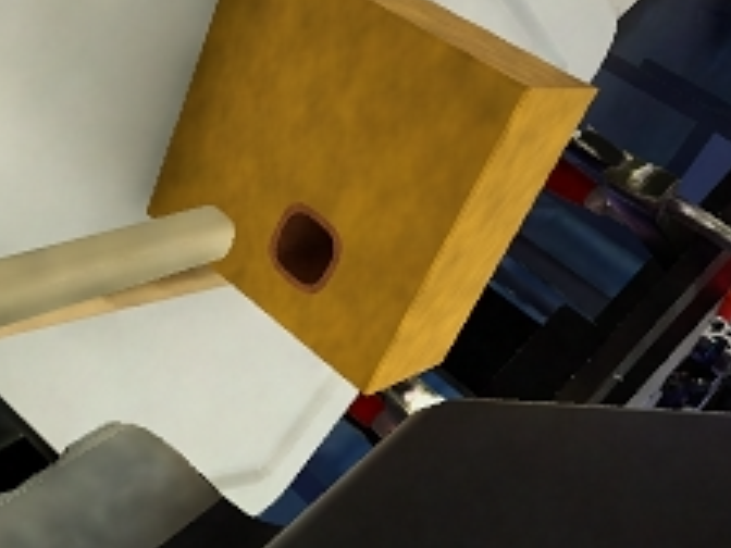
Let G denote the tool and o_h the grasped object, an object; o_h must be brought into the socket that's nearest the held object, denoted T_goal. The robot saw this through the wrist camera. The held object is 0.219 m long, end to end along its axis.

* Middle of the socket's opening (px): (304, 249)
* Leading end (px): (216, 231)
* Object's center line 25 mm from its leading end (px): (60, 275)
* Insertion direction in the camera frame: [0.65, -0.16, 0.74]
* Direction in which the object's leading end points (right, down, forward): [0.64, -0.24, 0.73]
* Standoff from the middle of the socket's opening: 29 mm
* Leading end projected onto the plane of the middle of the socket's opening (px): (346, 209)
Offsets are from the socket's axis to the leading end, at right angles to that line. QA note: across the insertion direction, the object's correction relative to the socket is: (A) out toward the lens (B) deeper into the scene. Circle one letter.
B
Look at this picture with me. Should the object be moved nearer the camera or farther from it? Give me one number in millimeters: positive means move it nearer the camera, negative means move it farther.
-9 mm
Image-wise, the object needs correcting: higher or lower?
Lower
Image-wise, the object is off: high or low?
High
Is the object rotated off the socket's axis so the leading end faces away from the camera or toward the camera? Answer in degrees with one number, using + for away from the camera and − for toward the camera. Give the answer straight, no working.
-1
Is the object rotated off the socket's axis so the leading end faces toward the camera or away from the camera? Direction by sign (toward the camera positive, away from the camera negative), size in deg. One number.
+1
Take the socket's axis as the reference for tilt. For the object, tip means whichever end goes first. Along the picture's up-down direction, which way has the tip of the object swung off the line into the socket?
Upward
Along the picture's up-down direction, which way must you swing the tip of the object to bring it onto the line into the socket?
Downward
